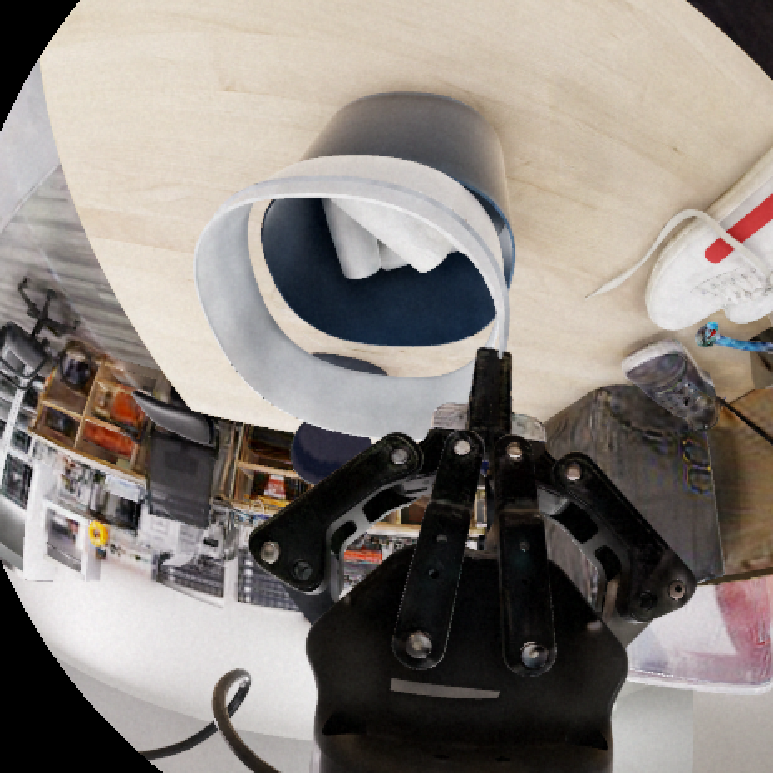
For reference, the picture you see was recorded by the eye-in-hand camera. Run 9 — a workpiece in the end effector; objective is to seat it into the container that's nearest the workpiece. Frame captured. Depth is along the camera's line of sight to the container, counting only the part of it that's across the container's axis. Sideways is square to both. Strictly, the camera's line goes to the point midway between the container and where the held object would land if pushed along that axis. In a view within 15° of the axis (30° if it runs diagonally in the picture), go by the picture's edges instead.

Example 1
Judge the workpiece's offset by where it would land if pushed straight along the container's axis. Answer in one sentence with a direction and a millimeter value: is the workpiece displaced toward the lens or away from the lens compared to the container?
It is displaced 11 mm toward the lens.
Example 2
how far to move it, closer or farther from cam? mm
farther, 11 mm
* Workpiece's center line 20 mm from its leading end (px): (352, 315)
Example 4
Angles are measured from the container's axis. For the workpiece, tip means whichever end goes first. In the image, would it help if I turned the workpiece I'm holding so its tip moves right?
No
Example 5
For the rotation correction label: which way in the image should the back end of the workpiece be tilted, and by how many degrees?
Right, 9°
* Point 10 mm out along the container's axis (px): (382, 291)
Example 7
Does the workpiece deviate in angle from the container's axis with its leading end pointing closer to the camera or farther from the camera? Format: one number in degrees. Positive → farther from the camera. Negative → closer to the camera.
+10
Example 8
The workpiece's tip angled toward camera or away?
away
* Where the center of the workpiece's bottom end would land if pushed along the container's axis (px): (372, 259)
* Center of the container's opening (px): (385, 277)
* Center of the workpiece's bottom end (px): (365, 287)
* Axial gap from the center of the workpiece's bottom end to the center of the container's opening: 19 mm
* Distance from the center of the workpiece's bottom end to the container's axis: 14 mm
